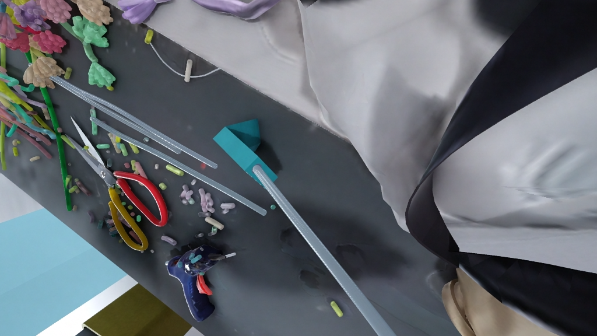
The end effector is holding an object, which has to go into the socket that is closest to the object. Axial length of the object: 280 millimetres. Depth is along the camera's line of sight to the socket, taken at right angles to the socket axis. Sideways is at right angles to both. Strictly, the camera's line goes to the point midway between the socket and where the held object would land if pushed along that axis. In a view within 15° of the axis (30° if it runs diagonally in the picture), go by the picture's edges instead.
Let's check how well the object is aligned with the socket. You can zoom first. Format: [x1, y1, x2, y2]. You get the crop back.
[220, 130, 320, 230]
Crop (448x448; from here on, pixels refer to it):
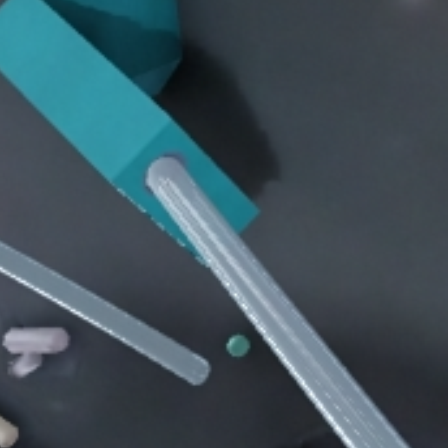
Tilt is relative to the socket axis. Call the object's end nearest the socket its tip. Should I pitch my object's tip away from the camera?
No.
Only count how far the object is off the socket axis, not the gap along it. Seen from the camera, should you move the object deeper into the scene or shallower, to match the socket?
Deeper
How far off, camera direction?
3.3 mm too close to the camera.
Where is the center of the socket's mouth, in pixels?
(164, 173)
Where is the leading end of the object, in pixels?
(158, 166)
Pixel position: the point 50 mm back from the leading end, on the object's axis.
(305, 354)
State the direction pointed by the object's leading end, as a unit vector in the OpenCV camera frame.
[-0.55, -0.57, 0.62]
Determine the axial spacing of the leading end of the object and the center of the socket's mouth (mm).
0.7 mm
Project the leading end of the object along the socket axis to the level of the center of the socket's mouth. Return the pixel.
(156, 164)
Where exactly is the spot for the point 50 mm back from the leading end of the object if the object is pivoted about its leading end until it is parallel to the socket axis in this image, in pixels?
(336, 338)
